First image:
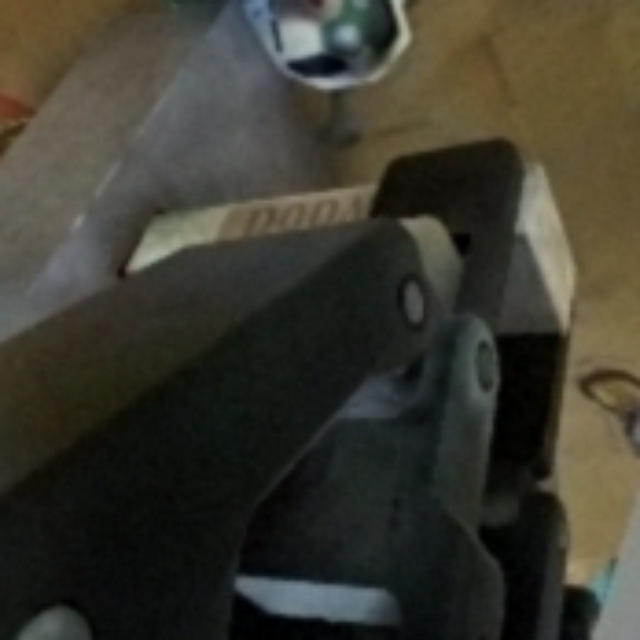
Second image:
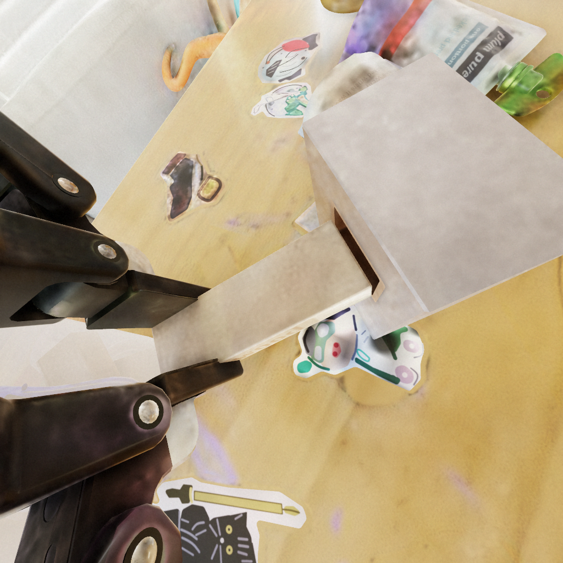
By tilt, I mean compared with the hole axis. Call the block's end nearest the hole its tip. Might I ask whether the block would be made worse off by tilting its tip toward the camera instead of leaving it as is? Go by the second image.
Yes
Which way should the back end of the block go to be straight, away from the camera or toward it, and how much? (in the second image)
Toward the camera, 6.4 degrees.
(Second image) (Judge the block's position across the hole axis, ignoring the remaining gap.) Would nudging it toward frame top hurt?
No
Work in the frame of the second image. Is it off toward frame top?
No
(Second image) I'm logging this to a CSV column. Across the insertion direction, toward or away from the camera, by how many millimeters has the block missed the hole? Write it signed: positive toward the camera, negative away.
2.0
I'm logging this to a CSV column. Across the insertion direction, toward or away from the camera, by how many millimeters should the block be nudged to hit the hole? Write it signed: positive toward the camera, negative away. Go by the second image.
-2.0
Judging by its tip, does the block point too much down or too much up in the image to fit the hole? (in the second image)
up
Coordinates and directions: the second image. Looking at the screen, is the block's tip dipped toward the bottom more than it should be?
No
